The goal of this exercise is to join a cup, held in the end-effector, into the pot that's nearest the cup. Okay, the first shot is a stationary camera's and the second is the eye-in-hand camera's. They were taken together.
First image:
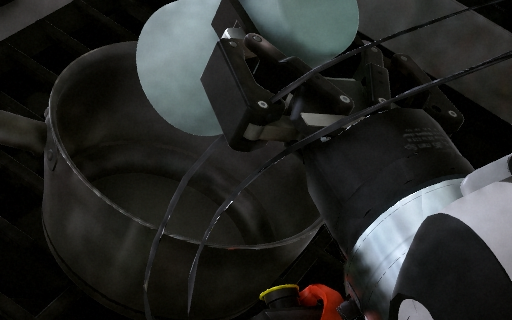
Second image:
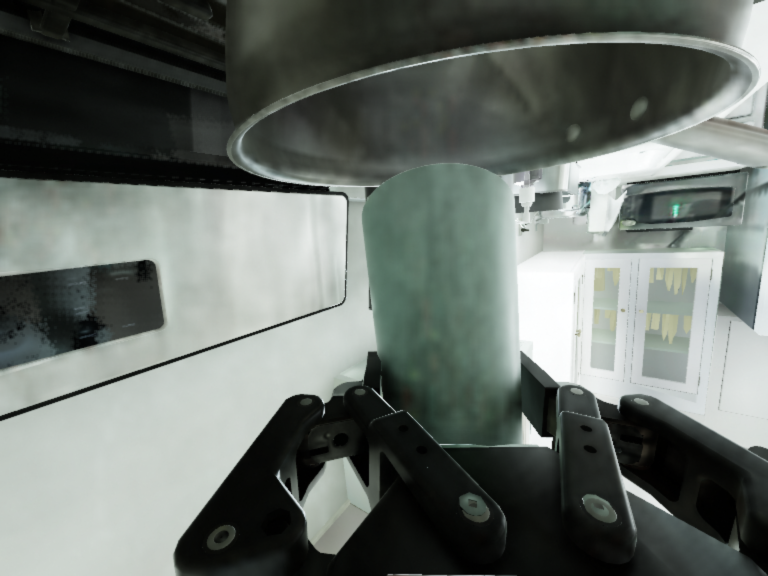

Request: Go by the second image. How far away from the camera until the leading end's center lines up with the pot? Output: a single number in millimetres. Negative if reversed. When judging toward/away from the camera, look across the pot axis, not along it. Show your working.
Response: The second image: leading end at (435, 219), pot at (447, 156)
The first image: leading end at (198, 68), pot at (200, 135)
Let g be the gap along the axis, d the offset away from the second image's camera, and s the offset to the right in the second image
s ≈ -7.8 mm
In the second image it looks 34.0 mm out along the axis: 0.98 g + 0.19 d = 34.0
In the first image it looks -17.1 mm across the axis (right is positive): -0.72 d - 0.69 s = -17.1
Solving: g = 28.6 mm, d = 31.2 mm
=> -31.2
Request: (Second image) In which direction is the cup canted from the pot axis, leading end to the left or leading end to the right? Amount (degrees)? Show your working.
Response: Leading end at (435, 219)
50 mm back along its center line: (441, 295)
If it were straight, that would be at (438, 299)
The difference has a component of 3.2 px to the right
At about 1.73 px/mm, that's 3.2 / 1.73 = 1.8 mm
Its tail end leans asin(1.8 / 50) = 2° that way, so its leading end points to the left
=> 2° left
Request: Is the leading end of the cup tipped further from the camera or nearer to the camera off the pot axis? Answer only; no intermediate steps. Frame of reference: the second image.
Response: Further
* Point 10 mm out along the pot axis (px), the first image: (204, 123)
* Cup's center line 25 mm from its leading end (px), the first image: (219, 57)
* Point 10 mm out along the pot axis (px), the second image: (448, 178)
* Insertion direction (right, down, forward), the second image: [-0.08, -0.98, -0.19]
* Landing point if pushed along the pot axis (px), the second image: (432, 169)
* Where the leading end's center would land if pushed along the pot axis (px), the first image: (185, 102)
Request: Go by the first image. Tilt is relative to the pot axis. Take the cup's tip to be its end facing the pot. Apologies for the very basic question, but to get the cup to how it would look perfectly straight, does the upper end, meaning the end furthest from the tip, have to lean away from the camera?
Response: Yes
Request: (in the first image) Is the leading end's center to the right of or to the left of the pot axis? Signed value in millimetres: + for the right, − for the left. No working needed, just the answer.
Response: -16.7
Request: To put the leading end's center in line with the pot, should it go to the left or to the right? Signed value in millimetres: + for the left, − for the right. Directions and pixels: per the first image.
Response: -16.7
